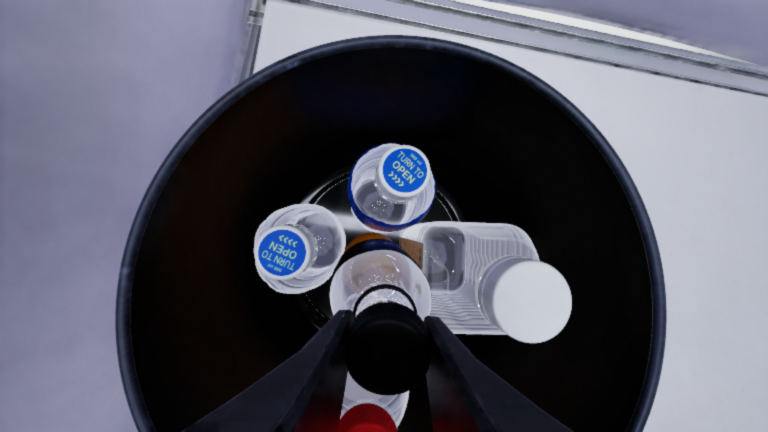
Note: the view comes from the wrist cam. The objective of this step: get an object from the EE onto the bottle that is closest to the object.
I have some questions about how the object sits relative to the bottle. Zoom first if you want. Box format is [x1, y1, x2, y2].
[310, 260, 470, 420]
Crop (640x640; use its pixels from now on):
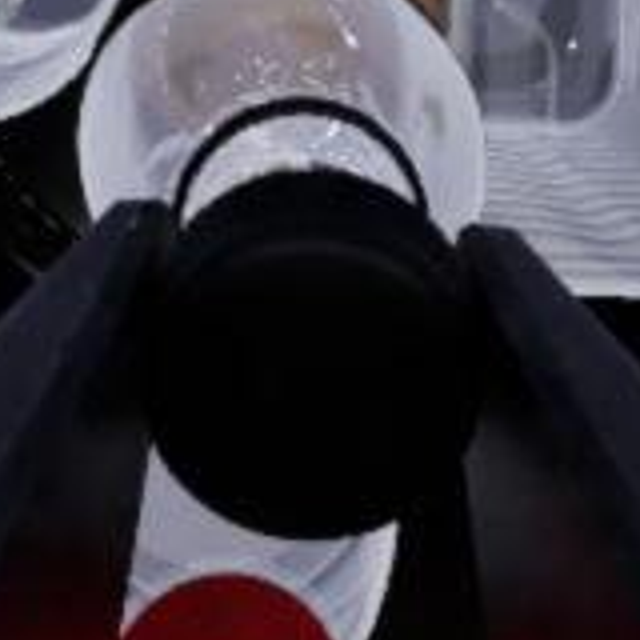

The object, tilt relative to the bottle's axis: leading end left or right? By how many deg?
6° right

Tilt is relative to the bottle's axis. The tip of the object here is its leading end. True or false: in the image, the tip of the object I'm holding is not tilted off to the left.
True
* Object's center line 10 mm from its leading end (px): [310, 383]

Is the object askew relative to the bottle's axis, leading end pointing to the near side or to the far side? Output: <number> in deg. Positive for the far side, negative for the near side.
-11

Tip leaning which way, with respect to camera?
Toward the camera.
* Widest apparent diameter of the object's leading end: 320 px
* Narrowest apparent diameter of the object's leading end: 291 px
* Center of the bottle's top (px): [306, 263]
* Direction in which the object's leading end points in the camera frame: [0.02, -0.17, 0.99]
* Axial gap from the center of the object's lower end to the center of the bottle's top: 16 mm
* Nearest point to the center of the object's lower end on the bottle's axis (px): [316, 317]
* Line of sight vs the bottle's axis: 18°
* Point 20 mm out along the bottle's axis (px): [320, 335]
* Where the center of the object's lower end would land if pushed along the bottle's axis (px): [301, 263]
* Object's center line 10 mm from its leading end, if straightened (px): [319, 360]
